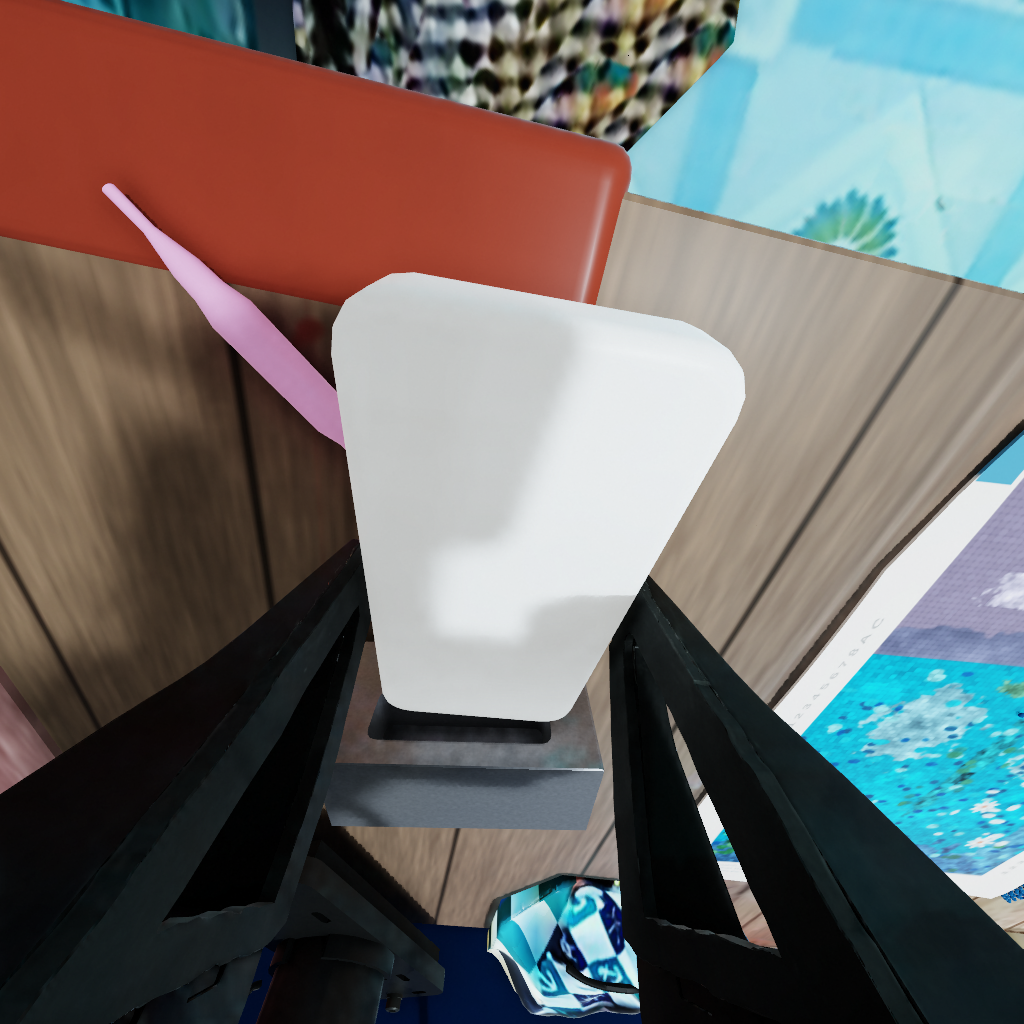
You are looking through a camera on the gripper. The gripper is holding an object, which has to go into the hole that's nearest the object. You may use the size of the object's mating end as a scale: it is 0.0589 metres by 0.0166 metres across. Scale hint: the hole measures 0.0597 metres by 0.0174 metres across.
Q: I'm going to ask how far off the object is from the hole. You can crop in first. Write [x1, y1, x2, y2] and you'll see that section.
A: [200, 320, 790, 910]
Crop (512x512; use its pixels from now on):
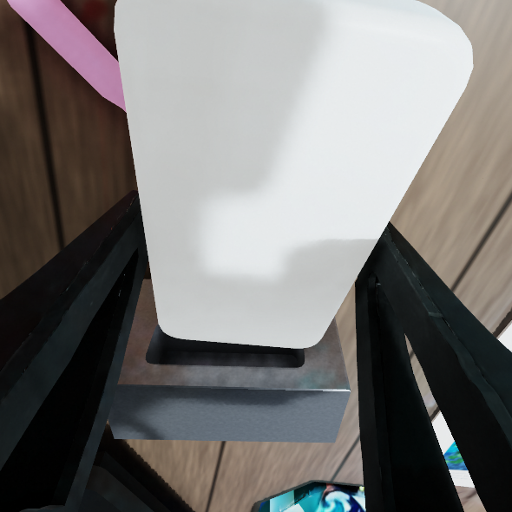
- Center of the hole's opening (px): (227, 343)
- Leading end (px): (241, 324)
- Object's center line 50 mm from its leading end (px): (257, 247)
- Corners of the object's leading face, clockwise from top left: (180, 299), (303, 310), (306, 350), (170, 339)
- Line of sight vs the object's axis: 23.8°
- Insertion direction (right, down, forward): [-0.06, 0.88, 0.46]
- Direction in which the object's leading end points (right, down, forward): [-0.15, 0.75, 0.64]
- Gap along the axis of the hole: 7.9 mm
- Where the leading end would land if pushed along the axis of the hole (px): (241, 337)
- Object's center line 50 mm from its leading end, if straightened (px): (244, 220)

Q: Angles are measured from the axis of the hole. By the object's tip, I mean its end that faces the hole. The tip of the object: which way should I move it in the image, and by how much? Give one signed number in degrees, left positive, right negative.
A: -4.4°

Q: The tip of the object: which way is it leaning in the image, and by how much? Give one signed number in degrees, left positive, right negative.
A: 4.4°

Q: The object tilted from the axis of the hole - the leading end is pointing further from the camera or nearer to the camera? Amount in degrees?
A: Further, 12.9°

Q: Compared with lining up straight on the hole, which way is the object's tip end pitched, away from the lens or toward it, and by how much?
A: Away from the lens, 12.9°

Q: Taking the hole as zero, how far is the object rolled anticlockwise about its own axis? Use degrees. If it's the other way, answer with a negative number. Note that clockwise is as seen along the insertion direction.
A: -0.3

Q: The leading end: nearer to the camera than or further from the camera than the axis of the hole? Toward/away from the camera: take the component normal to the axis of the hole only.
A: Further

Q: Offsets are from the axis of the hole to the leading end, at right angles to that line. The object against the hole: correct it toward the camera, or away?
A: toward the camera
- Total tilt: 13.6°
